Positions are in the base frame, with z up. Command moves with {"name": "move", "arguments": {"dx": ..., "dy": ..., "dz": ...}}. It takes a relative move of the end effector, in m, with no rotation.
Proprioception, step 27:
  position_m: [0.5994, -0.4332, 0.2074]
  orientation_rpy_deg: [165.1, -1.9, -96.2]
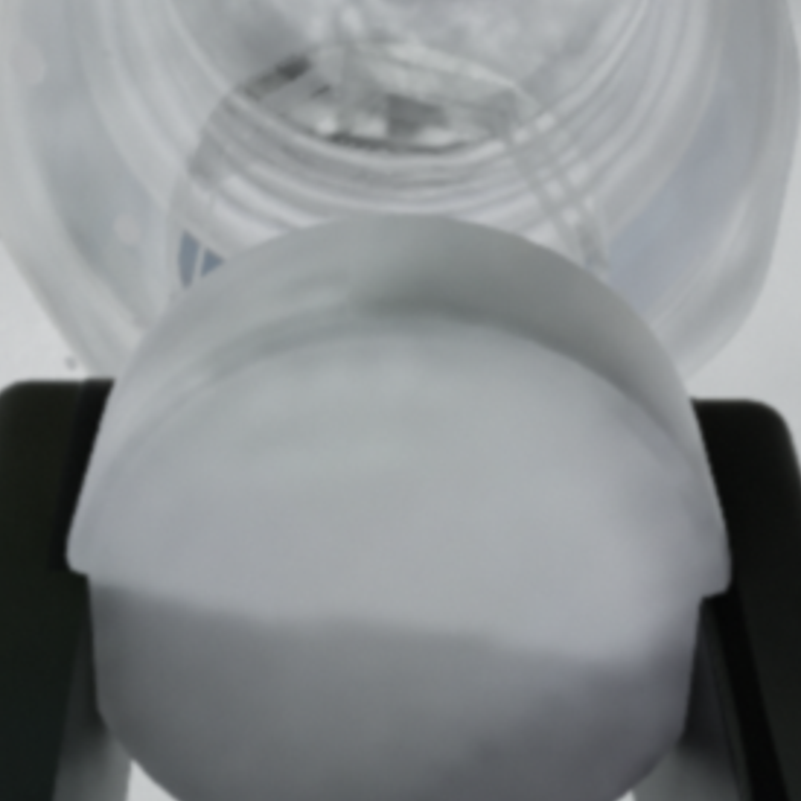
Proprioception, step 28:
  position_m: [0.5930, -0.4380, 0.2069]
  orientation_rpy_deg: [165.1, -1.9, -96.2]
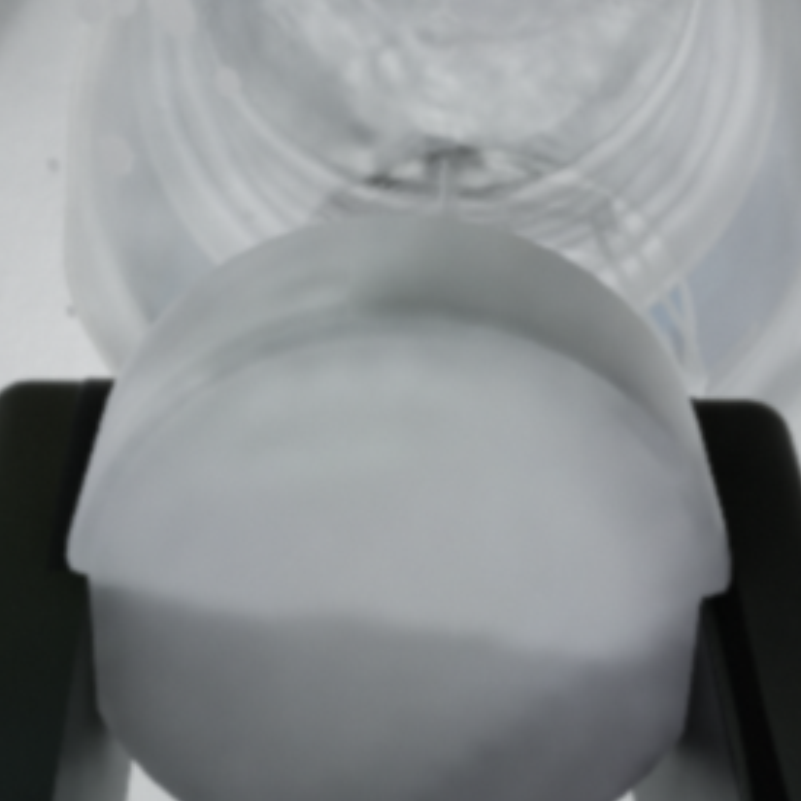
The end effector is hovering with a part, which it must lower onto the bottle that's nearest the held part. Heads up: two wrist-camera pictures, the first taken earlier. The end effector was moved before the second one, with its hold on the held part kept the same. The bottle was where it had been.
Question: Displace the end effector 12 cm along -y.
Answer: {"name": "move", "arguments": {"dx": 0.0000, "dy": -0.1200, "dz": 0.0000}}
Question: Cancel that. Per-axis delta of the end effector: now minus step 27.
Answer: [-0.0064, -0.0048, -0.0005]
